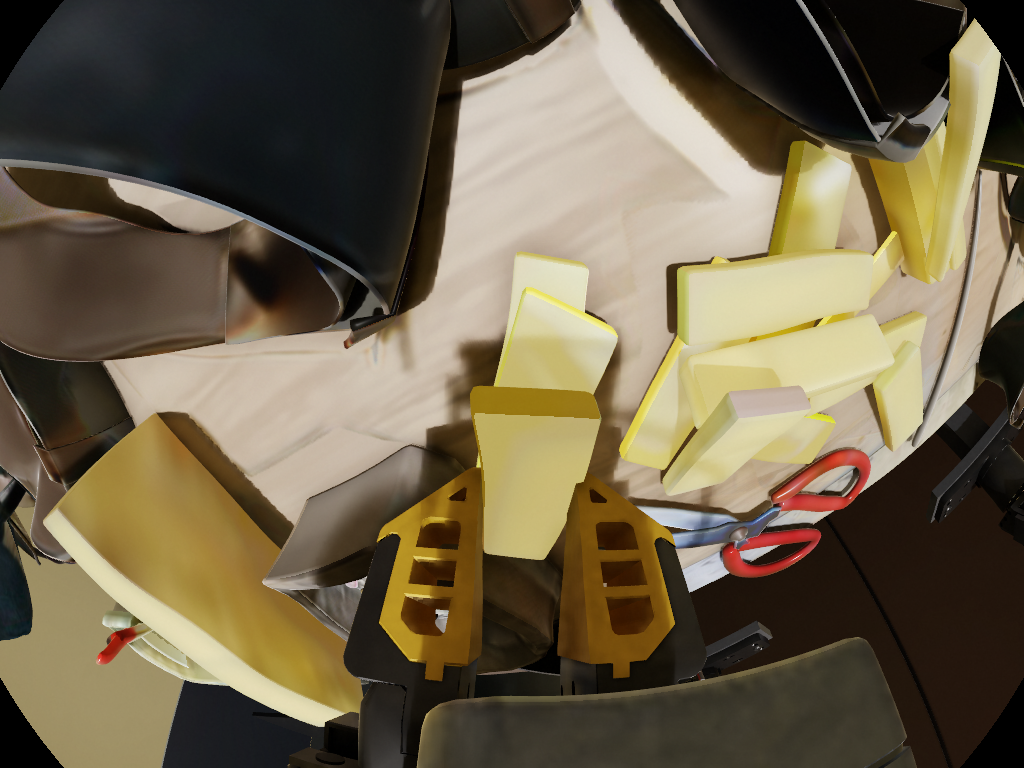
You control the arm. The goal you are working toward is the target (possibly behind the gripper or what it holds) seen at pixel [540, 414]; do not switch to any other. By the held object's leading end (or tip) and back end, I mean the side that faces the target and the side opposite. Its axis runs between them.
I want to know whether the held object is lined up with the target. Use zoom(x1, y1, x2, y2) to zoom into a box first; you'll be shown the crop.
zoom(280, 130, 760, 610)
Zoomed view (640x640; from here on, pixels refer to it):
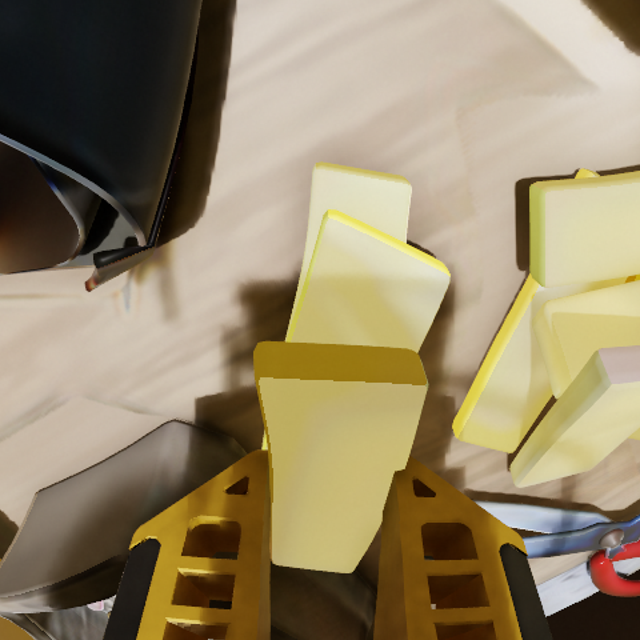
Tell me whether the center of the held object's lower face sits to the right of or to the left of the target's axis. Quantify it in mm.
left, 8.7 mm
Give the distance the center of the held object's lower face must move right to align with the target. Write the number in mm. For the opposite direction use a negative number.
8.7
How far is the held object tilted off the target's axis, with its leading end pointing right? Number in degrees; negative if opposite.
6
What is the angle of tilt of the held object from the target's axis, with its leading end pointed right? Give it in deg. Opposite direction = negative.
6
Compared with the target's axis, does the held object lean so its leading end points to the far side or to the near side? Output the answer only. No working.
near side
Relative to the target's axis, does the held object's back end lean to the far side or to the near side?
far side
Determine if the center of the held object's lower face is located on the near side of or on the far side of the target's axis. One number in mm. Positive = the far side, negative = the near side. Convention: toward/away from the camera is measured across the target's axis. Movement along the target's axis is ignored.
20.2
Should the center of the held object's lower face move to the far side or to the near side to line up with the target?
near side
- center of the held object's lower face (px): (326, 474)
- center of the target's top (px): (347, 379)
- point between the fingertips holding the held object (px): (330, 456)
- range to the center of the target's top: 13.4 cm
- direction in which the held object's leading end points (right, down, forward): [0.01, -0.72, 0.70]
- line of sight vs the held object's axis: 60°
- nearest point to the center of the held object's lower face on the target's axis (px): (353, 409)
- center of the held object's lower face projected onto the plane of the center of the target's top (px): (322, 442)
